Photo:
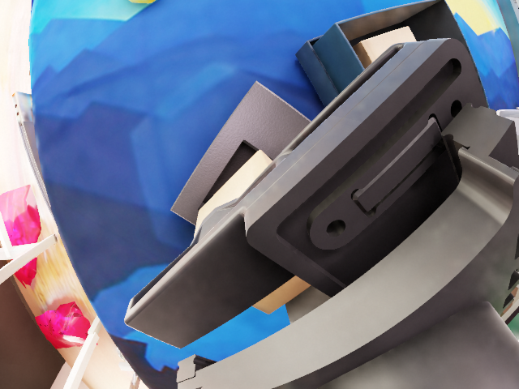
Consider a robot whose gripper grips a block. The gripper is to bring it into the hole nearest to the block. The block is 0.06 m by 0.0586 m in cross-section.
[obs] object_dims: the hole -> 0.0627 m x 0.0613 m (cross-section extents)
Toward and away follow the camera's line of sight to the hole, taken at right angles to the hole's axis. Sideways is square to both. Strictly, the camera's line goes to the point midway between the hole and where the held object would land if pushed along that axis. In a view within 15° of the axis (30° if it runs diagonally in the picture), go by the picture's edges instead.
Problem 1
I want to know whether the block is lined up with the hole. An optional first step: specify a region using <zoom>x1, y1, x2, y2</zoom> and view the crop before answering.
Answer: <zoom>110, 90, 330, 310</zoom>
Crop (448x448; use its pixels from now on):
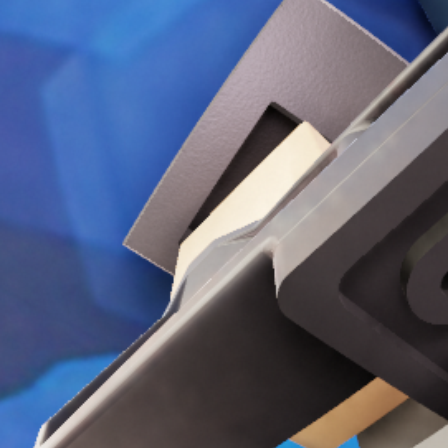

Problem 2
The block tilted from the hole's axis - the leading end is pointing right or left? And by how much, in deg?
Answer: Right, 8 degrees

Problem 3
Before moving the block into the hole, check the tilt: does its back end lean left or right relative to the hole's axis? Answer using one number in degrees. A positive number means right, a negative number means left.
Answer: -8

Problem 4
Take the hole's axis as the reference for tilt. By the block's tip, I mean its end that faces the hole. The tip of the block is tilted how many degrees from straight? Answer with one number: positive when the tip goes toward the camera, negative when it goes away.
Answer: +11°

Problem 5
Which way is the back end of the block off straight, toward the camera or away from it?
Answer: Away from the camera, by 11°.

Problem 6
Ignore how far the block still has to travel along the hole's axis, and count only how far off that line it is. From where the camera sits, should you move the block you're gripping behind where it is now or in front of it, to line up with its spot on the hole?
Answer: In front

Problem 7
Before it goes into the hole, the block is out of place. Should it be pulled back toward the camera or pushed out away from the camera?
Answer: Pulled back

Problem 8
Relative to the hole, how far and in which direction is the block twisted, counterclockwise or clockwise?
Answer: It's twisted 9° clockwise.

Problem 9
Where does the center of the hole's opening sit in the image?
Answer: (293, 218)

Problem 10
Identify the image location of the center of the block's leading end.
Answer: (301, 238)

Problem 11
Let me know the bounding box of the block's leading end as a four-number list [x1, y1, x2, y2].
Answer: [179, 119, 418, 333]

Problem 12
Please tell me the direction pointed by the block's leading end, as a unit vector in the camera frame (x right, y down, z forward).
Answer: [-0.12, -0.43, 0.89]

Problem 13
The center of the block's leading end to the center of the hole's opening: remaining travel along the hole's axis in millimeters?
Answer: Unclear from nearly end-on: probably 7 to 26 mm. A side view would settle it.

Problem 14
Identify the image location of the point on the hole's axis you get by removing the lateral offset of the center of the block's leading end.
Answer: (298, 226)
